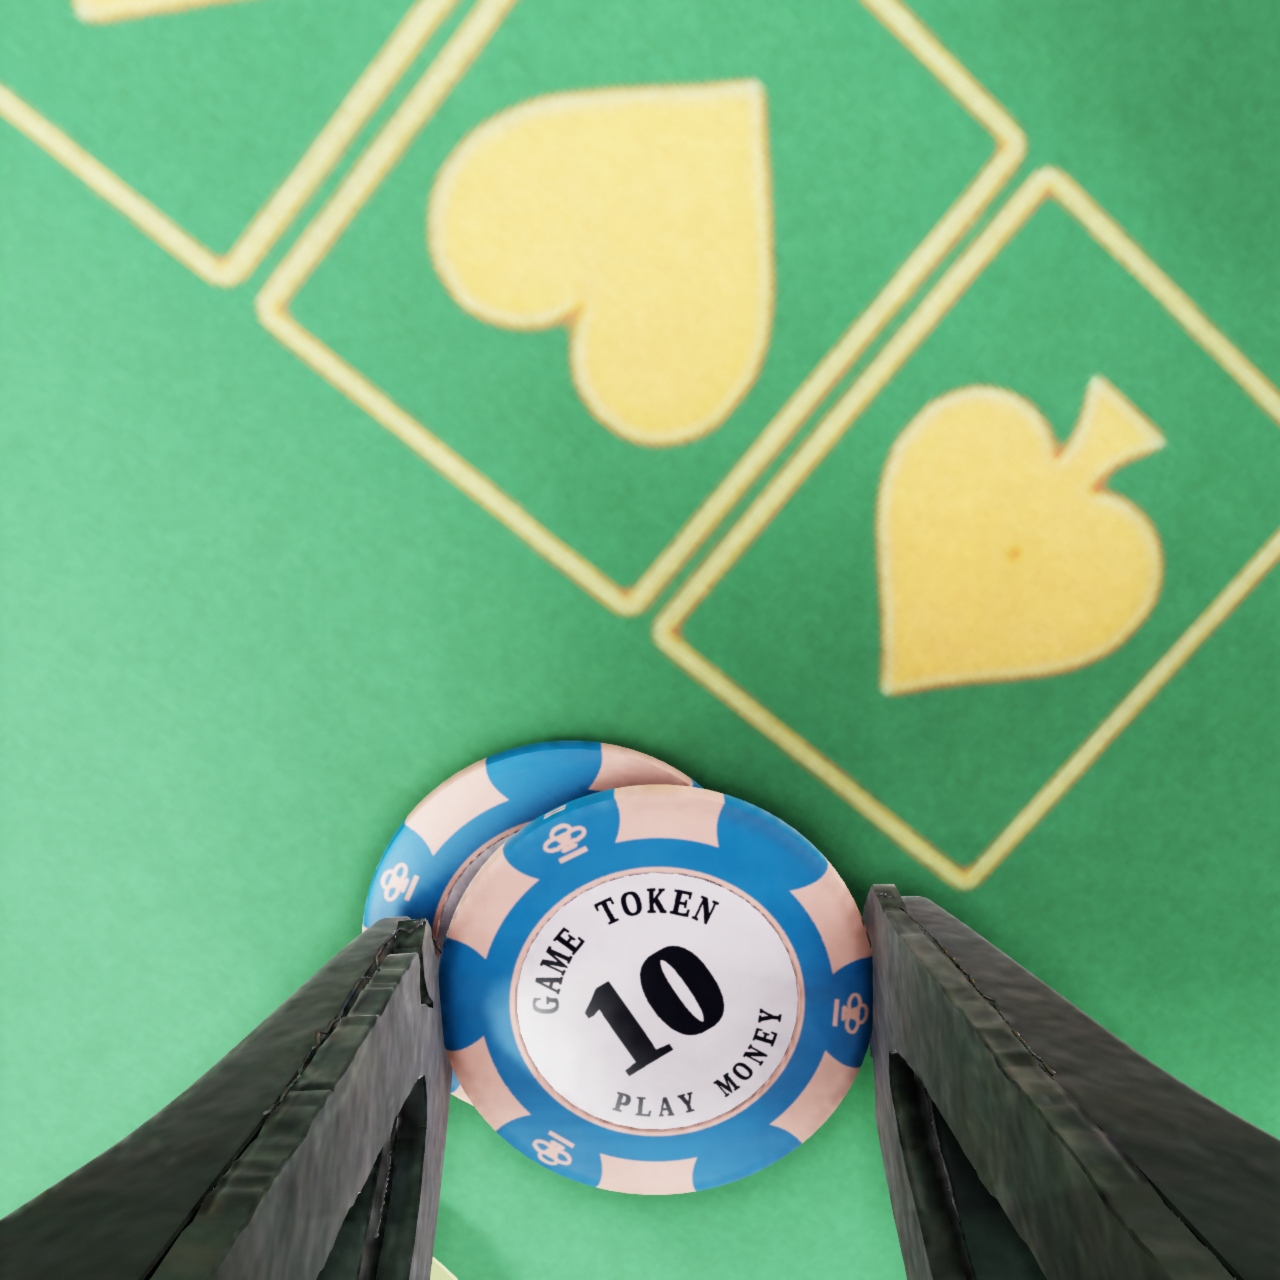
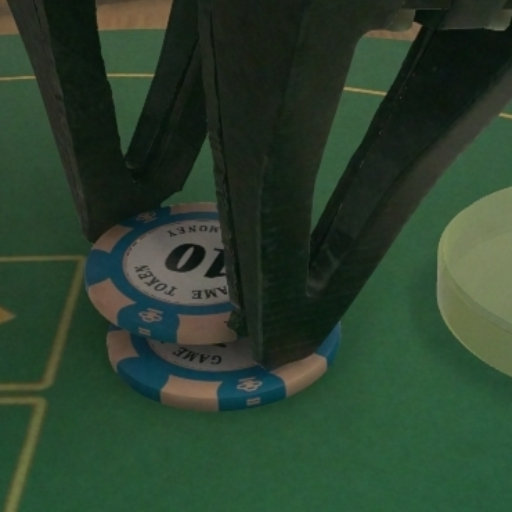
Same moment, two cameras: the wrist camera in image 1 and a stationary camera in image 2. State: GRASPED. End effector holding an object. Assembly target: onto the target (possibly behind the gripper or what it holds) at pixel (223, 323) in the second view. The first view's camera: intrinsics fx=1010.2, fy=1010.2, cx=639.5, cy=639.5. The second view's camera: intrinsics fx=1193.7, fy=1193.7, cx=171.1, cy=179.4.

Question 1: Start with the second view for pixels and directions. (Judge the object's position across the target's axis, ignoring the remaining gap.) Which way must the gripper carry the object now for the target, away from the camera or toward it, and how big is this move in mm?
Toward the camera, 7.4 mm.

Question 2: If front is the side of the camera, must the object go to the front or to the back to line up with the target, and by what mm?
To the front, 7.4 mm.

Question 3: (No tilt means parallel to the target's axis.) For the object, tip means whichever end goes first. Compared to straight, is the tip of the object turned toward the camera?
No

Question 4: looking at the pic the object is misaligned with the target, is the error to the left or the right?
to the left

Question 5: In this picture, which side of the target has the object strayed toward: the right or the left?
It has strayed toward the left.

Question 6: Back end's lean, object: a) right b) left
a
